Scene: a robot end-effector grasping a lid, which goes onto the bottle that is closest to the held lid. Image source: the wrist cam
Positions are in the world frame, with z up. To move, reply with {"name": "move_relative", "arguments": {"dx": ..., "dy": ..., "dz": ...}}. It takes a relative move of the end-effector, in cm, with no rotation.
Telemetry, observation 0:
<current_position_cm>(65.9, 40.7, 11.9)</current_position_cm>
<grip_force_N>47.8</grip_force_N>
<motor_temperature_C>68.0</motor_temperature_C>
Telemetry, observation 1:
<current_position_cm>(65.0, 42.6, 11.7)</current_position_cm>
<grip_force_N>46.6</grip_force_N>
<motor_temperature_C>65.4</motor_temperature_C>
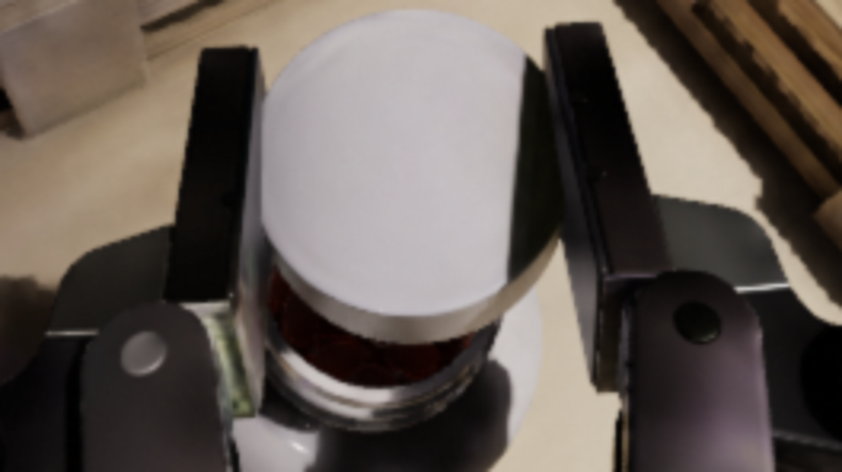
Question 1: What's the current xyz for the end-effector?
(65.0, 42.6, 11.7)
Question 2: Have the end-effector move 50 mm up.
{"name": "move_relative", "arguments": {"dx": 0.0, "dy": 0.0, "dz": 5.0}}
